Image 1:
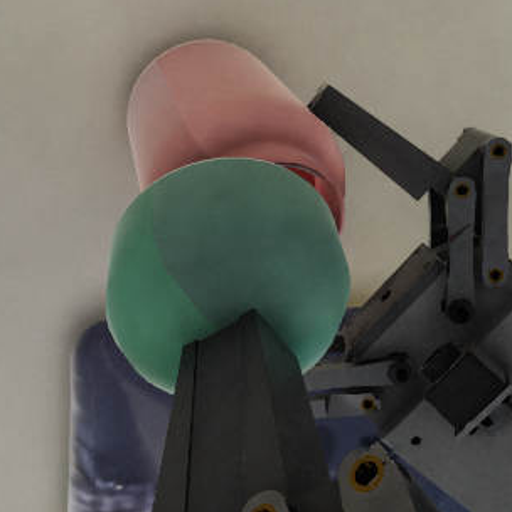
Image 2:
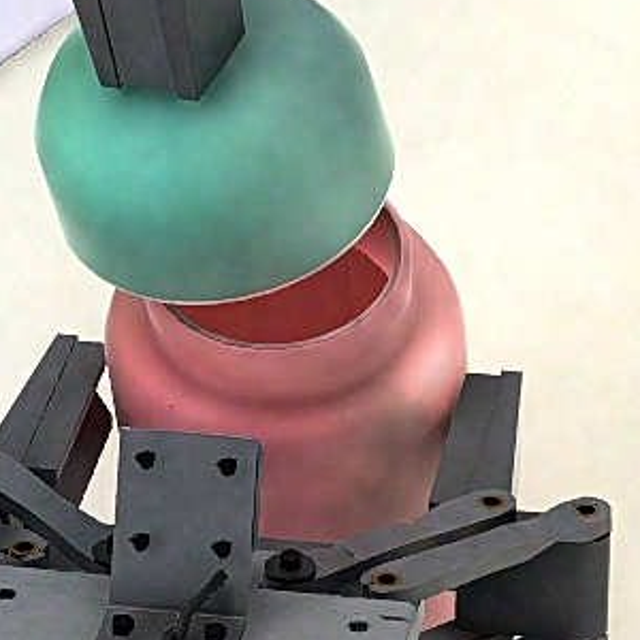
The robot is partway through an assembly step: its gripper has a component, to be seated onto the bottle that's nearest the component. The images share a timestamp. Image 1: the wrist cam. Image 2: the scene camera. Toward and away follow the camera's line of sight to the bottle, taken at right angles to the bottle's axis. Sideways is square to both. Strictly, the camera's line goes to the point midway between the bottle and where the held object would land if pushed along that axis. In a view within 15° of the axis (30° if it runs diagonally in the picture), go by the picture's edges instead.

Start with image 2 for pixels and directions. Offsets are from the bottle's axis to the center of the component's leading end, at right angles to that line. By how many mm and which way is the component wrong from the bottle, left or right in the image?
8 mm left
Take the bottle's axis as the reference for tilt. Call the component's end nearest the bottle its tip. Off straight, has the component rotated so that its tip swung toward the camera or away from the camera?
Toward the camera
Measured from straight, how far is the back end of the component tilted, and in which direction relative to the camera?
5°, away from the camera
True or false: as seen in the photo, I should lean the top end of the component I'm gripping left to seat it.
False
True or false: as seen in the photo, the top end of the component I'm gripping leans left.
True
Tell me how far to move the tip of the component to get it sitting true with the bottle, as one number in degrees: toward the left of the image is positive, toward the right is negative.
8°
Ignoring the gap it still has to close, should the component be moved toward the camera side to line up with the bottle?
Yes
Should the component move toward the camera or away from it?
toward
